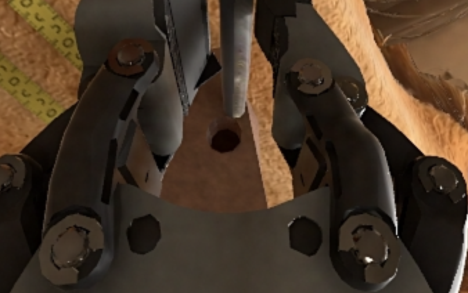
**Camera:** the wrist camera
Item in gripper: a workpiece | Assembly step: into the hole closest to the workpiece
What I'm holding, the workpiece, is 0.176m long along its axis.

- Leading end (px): (234, 108)
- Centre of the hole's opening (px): (224, 134)
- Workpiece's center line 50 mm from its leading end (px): (236, 37)

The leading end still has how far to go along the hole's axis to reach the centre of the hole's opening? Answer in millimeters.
Can't tell exactly from nearly end-on: probably 0 to 7 mm. A side view would help.
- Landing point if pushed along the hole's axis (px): (234, 110)

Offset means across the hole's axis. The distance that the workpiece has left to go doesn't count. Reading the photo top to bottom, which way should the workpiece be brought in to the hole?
Toward the bottom

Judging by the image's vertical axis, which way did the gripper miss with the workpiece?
Up

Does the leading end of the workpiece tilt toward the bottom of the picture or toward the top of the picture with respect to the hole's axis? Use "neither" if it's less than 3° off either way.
Down

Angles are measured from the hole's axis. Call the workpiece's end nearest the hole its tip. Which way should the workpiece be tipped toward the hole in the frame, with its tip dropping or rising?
rising
